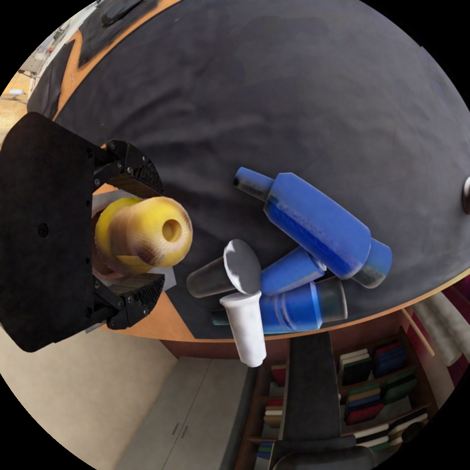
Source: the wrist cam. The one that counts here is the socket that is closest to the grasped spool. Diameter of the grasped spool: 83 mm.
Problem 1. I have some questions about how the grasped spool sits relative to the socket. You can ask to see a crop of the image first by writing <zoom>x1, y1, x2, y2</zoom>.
<zoom>10, 130, 220, 340</zoom>
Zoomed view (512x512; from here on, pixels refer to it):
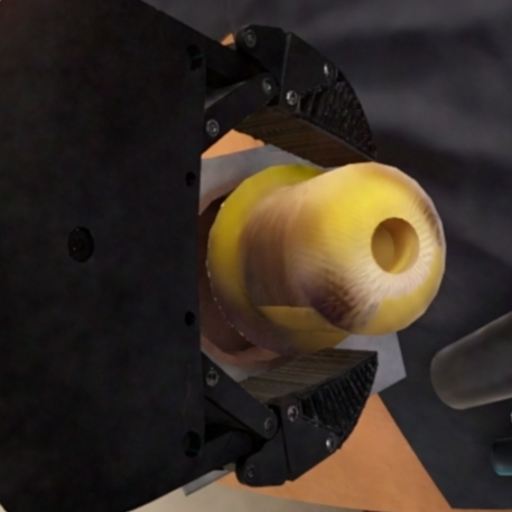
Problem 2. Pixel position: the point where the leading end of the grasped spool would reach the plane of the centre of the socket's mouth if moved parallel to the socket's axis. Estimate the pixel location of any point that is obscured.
(268, 261)
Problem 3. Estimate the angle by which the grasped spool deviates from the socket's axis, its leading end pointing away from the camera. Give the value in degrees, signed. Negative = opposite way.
13
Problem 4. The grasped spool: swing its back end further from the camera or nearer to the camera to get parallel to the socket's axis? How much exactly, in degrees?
further, 13°
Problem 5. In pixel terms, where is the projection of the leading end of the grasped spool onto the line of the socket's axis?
(288, 272)
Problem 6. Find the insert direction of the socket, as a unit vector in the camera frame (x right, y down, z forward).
[-0.88, 0.04, 0.47]
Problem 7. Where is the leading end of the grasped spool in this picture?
(297, 259)
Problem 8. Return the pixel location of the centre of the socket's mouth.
(260, 273)
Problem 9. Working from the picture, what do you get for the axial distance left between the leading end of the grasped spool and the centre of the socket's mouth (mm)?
29.6 mm
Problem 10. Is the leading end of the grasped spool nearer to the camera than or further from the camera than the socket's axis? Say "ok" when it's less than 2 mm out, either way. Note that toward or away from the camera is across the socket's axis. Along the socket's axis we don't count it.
further
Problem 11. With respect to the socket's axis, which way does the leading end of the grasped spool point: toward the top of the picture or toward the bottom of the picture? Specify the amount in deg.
down, 1°
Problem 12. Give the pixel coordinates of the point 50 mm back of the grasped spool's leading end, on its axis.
(339, 252)
